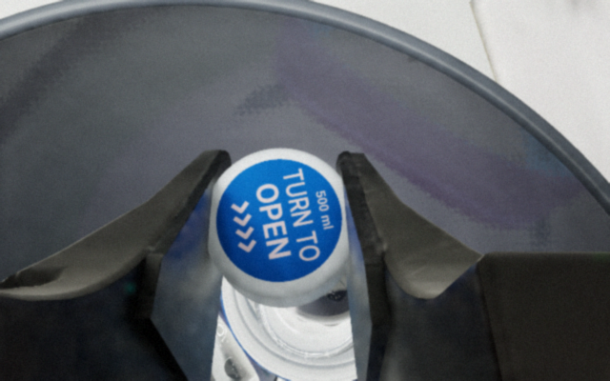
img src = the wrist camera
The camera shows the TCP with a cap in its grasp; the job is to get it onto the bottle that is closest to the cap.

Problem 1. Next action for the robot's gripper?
Tilt the cap's back end 12° down in the image, pivoting on its leading end. Move the cap 6.1 mm right and 15.2 mm down in the image. Then slide it straight on.
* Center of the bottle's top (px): (313, 302)
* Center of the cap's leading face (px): (283, 235)
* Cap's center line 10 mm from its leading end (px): (281, 226)
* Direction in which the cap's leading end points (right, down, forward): [0.03, 0.27, 0.96]

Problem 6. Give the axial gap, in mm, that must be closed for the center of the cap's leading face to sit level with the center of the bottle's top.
Unclear when looking along the axis: about 2 to 18 mm. A side view would settle it.
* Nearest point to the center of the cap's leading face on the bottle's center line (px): (311, 306)
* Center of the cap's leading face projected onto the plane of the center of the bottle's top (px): (286, 235)
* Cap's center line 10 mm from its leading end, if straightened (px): (279, 236)
